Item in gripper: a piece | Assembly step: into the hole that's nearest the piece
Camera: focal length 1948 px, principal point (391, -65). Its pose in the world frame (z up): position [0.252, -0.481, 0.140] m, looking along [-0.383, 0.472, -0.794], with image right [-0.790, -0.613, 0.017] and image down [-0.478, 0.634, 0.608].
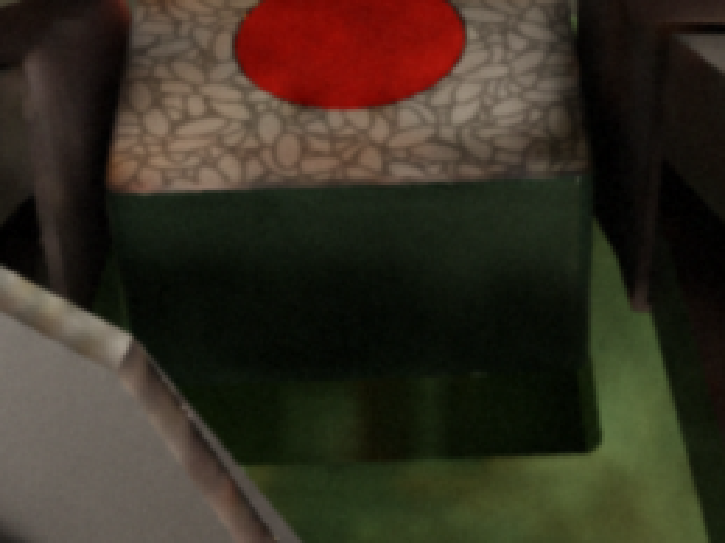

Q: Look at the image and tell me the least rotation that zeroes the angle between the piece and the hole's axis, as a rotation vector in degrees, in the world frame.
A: [-3, -3, 0]
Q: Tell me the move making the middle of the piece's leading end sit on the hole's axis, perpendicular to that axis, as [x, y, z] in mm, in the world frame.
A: [0.0, 0.0, 4.3]
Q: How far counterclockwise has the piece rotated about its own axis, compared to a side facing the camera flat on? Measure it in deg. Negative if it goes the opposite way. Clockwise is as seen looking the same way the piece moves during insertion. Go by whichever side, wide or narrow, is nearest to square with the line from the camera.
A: -2
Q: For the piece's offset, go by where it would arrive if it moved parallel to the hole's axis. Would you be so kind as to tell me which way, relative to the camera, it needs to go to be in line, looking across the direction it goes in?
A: Toward the camera
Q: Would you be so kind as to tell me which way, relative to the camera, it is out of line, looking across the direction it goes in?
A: Away from the camera
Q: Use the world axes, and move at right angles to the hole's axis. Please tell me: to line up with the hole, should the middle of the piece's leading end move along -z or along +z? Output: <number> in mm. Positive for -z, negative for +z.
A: -4.3
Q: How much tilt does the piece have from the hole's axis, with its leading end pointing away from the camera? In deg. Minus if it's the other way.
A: -4
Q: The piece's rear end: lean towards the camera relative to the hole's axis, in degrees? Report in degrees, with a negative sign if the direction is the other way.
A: -4
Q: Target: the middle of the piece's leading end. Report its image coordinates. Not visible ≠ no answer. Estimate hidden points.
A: (361, 229)
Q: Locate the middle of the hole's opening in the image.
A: (362, 282)
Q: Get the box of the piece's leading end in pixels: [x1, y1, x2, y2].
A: [131, 93, 591, 391]
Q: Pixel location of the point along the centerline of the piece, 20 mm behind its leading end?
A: (350, 42)
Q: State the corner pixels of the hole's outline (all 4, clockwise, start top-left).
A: (160, 139), (561, 125), (604, 453), (125, 470)
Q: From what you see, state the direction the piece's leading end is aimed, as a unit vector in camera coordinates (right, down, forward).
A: [0.04, 0.84, 0.54]
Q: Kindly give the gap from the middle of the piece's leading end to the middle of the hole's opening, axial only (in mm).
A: 2.0 mm
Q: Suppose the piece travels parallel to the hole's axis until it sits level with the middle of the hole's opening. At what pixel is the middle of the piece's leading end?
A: (362, 245)
